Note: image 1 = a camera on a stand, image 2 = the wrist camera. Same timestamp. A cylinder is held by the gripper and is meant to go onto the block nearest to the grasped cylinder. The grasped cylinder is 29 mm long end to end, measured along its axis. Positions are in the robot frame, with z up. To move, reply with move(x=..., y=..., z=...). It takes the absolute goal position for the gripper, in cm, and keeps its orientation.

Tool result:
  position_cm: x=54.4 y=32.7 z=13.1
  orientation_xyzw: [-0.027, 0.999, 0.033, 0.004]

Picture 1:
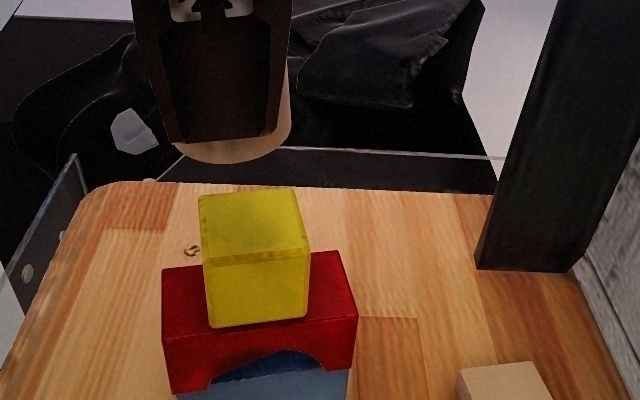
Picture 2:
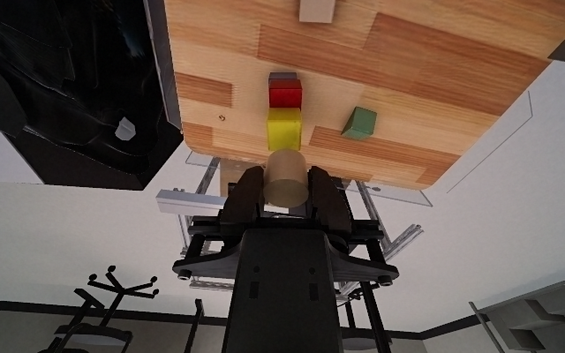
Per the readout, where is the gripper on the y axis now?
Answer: 32.7 cm

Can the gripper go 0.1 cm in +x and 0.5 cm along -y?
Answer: move(x=54.5, y=32.2, z=13.1)
